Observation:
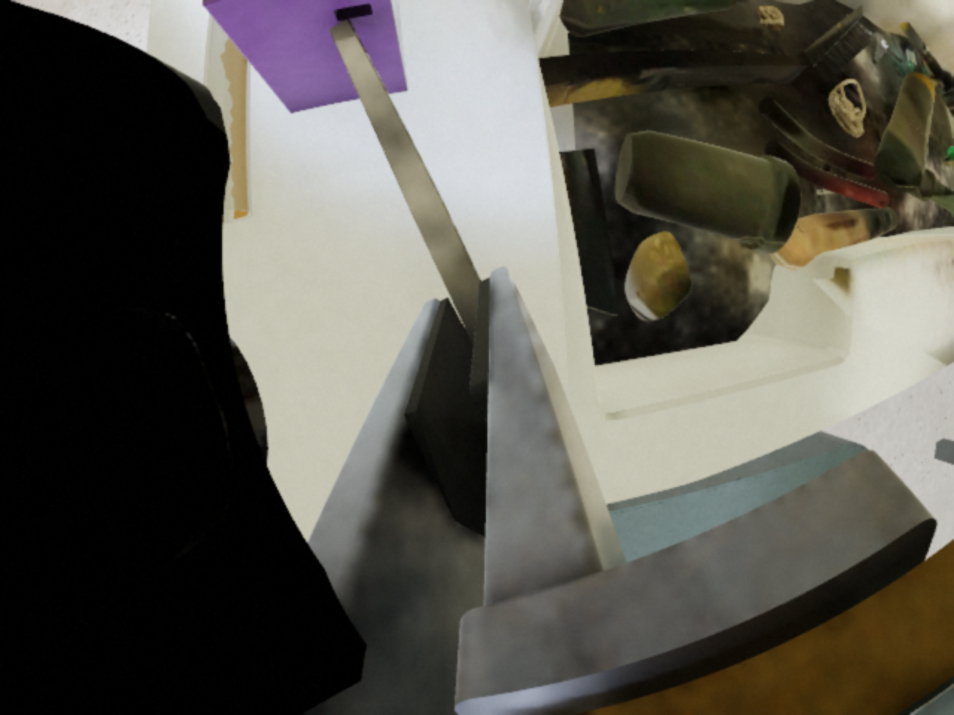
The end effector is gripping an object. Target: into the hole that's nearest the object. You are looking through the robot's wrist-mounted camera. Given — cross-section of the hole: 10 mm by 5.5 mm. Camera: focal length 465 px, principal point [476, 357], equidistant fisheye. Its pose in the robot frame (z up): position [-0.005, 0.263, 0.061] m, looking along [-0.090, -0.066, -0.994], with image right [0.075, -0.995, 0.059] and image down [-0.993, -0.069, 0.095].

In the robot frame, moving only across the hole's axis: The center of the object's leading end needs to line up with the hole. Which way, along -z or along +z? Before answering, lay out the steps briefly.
Move right ≈ 3.8 mm, along [0.20, -0.97, -0.16]
Move farther from the camera ≈ -3.1 mm, along [-0.03, 0.16, -0.99]
z: 3.8 × -0.16 + -3.1 × -0.99 = 2.5 mm
Answer: +z

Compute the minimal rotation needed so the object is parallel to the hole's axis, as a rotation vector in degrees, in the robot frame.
[0, 0, -17]

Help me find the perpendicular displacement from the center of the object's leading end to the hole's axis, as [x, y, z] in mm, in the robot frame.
[0.9, -4.2, 2.5]

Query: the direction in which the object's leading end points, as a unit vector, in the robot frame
[0.87, 0.49, 0.00]

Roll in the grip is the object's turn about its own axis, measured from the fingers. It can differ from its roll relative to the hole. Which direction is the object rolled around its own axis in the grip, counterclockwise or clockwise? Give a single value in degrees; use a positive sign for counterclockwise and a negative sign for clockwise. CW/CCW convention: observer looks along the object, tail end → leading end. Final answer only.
-1

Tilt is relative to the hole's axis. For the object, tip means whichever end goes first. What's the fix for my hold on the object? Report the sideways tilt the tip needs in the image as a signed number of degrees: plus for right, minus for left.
17°

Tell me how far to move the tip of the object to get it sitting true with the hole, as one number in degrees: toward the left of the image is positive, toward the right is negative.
-17°

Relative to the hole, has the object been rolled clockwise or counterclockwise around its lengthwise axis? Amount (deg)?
12° counterclockwise

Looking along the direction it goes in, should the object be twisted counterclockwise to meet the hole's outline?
No.

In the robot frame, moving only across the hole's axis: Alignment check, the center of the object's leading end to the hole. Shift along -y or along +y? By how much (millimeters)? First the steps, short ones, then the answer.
Move right ≈ 3.8 mm, along [0.20, -0.97, -0.16]
Move farther from the camera ≈ -3.1 mm, along [-0.03, 0.16, -0.99]
y: 3.8 × -0.97 + -3.1 × 0.16 = -4.2 mm
Answer: 4.2 mm -y

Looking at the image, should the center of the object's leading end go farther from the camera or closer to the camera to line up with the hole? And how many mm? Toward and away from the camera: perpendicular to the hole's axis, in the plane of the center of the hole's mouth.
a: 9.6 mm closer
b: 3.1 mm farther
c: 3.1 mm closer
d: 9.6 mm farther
c

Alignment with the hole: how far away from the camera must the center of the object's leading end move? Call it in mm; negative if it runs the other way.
-3.1
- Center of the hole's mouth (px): [353, 12]
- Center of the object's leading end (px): [339, 25]
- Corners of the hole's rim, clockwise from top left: [333, 10], [370, 3], [373, 14], [337, 21]
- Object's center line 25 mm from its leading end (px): [371, 92]
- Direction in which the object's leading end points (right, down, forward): [-0.42, -0.90, -0.11]
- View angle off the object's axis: 52°
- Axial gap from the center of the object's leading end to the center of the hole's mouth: 2.2 mm
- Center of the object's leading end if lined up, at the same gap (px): [353, 18]
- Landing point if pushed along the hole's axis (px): [339, 20]
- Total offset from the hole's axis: 4.9 mm
